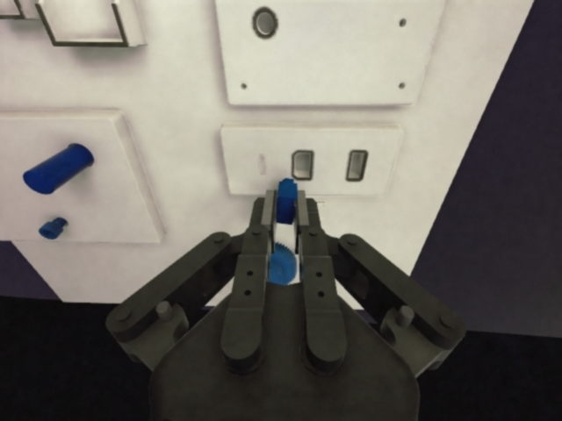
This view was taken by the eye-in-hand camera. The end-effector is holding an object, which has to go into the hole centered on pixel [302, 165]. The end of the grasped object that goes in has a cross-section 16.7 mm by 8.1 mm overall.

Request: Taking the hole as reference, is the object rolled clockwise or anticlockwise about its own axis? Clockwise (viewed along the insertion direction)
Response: Clockwise

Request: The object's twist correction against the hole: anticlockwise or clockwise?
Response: The twist correction is anticlockwise.

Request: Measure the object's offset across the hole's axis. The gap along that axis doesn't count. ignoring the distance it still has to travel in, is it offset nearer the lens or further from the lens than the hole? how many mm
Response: further from the lens, 13 mm

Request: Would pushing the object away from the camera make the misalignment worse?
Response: Yes

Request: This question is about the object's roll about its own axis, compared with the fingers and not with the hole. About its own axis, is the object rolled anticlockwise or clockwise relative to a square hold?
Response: Clockwise

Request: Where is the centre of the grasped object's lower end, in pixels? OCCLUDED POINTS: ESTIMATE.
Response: (286, 188)

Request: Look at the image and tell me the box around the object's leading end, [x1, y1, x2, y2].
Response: [279, 178, 293, 198]

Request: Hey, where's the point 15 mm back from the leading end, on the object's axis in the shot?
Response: (285, 200)

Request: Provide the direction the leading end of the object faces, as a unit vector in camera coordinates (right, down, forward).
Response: [0.04, -0.61, 0.79]

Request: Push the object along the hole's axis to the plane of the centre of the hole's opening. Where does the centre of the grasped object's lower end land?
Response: (286, 182)
